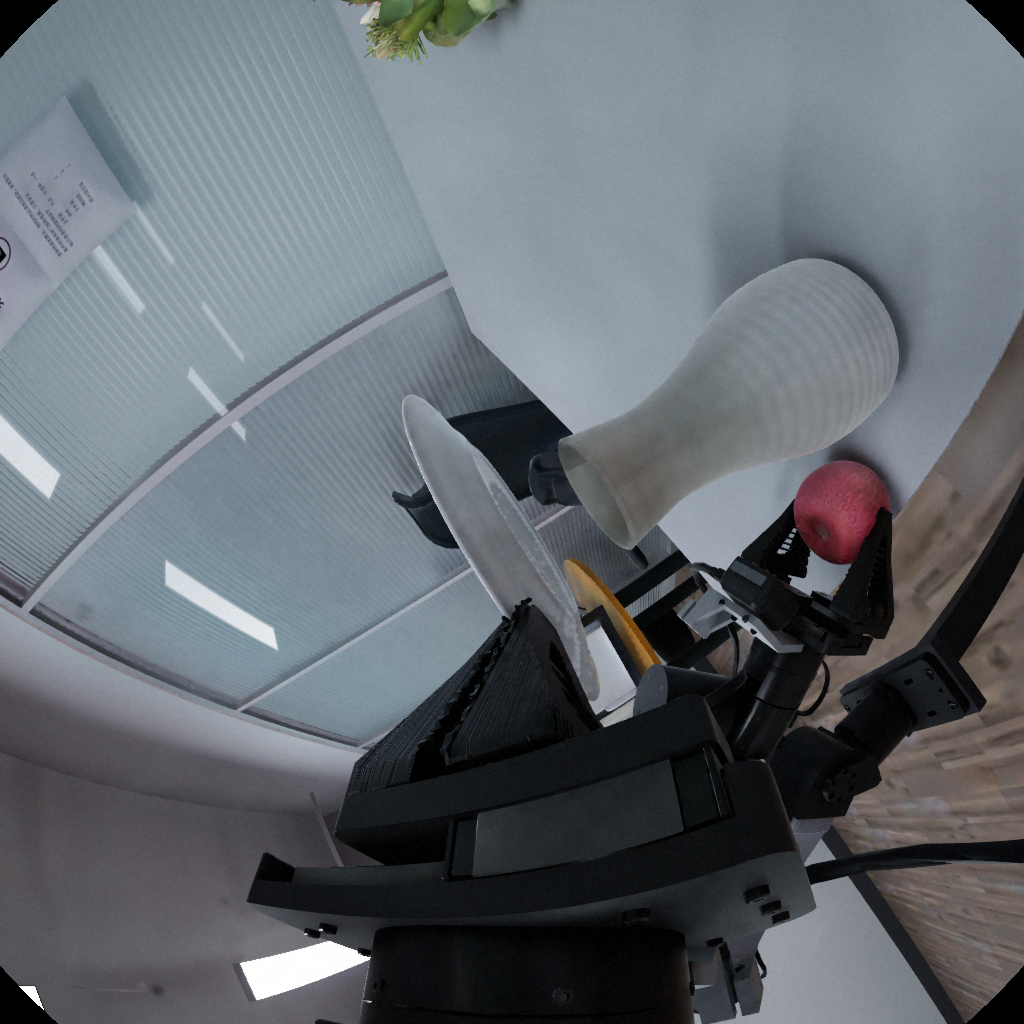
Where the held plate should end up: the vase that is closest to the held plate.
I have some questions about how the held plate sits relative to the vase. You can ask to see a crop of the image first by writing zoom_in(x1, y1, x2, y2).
zoom_in(390, 380, 750, 740)
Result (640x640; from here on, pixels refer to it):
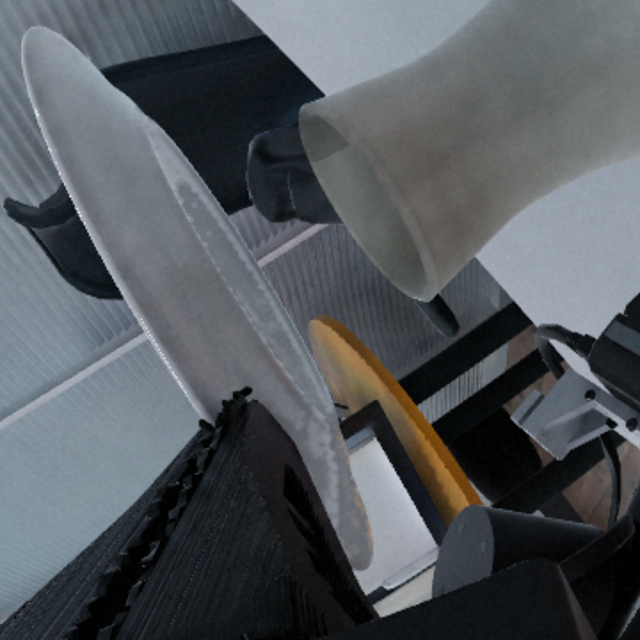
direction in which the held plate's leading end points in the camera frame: [0.84, -0.53, -0.11]
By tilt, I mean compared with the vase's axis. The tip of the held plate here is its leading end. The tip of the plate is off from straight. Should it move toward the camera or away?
away
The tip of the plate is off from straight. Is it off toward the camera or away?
toward
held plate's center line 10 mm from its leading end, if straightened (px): (210, 292)
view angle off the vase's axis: 76.2 deg
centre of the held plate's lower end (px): (244, 270)
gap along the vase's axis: 34 mm
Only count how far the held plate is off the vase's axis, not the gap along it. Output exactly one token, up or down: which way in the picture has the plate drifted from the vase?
up
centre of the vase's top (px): (362, 206)
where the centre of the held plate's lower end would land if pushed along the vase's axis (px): (355, 198)
